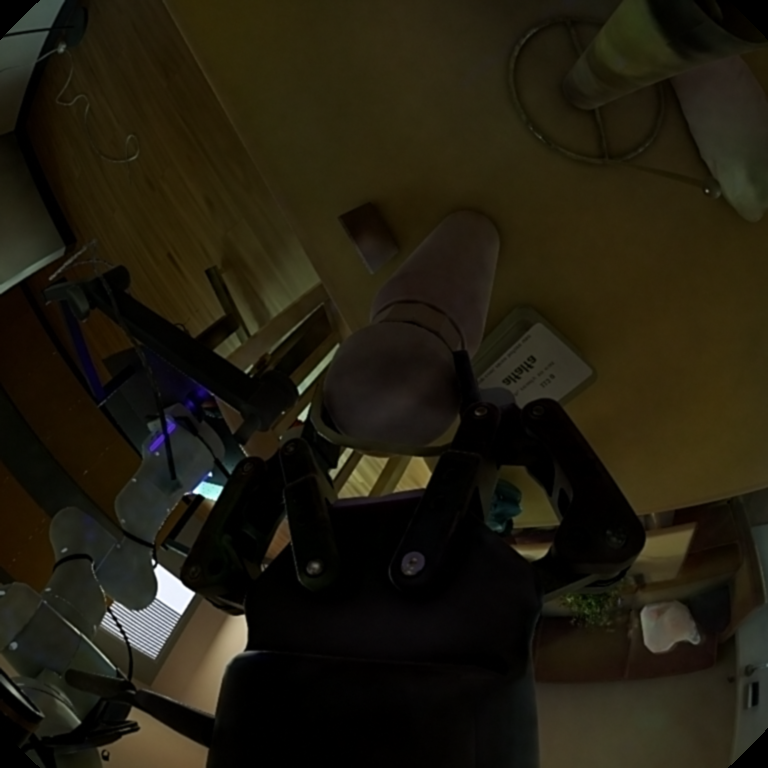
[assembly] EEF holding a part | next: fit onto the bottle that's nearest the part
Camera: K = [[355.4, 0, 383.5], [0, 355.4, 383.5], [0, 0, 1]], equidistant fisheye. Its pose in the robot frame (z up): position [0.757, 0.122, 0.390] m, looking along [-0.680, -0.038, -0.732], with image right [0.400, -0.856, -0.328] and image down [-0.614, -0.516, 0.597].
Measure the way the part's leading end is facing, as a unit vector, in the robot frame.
[-0.18, 0.21, -0.96]

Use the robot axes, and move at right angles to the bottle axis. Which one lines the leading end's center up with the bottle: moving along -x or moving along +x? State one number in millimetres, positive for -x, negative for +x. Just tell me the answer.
4.1

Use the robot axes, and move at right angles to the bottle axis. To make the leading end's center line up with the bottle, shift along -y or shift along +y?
-y

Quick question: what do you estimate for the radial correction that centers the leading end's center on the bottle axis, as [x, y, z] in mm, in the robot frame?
[-4.1, -2.0, 0.0]

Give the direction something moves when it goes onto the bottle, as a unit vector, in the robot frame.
[0.00, 0.00, -1.00]

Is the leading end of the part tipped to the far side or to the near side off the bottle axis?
Far side

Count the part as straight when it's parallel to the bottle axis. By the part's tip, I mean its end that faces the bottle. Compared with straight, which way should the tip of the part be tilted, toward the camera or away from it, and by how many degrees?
Toward the camera, 10°

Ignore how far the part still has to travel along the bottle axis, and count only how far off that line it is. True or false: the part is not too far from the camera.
True

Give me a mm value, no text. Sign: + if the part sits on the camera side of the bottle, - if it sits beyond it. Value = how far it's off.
4.3

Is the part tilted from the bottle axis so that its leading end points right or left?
Left

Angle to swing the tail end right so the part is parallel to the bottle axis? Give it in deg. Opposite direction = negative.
-13

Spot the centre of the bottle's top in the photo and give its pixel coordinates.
[405, 363]

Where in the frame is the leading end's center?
[393, 380]

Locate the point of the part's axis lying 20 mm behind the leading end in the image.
[391, 407]

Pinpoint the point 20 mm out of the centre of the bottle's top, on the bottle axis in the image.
[393, 387]

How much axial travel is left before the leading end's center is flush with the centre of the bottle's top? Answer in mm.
20.4 mm

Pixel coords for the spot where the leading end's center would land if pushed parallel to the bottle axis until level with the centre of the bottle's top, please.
[406, 356]
